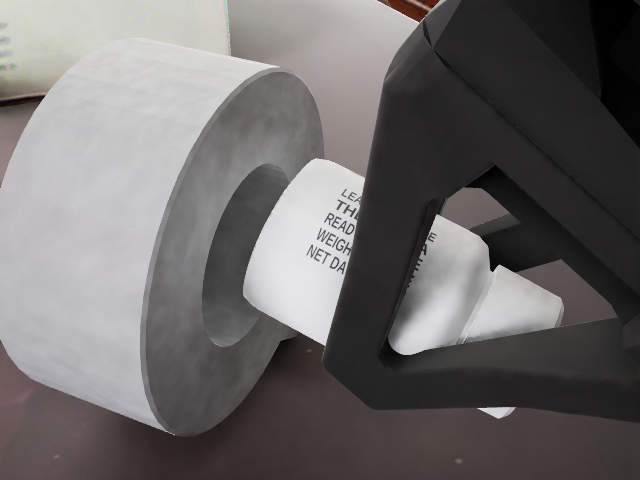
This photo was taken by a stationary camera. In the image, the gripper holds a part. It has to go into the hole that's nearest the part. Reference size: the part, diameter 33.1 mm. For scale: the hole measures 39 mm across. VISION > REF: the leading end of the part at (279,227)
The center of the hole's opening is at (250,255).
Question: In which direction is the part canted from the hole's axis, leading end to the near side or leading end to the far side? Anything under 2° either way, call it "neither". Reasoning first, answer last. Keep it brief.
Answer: If it were straight, the part would be seen about 69° from end-on
It's seen about 79° from end-on
Its back end leans 79 - 69 = 10° to the far side, so its leading end points to the near side
Answer: near side

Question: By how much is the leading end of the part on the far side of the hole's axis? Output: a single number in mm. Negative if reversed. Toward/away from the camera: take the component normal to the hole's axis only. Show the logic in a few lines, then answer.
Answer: Leading end at (279,227), hole at (250,255)
Gap along the axis ≈ 5.1 mm
Pushed straight in, it lands at (257,220)
Its miss has a component of 3.4 px to the near side
Scale that way ≈ 1.9 px/mm
Offset = 3.4 / 1.9 = 1.8 mm
Answer: -1.8
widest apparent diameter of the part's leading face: 159 px
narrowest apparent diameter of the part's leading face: 32 px
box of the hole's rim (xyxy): [201, 163, 291, 346]
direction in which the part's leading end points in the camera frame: [-0.88, -0.46, 0.15]
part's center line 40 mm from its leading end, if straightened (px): (472,280)
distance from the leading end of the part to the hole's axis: 7.4 mm
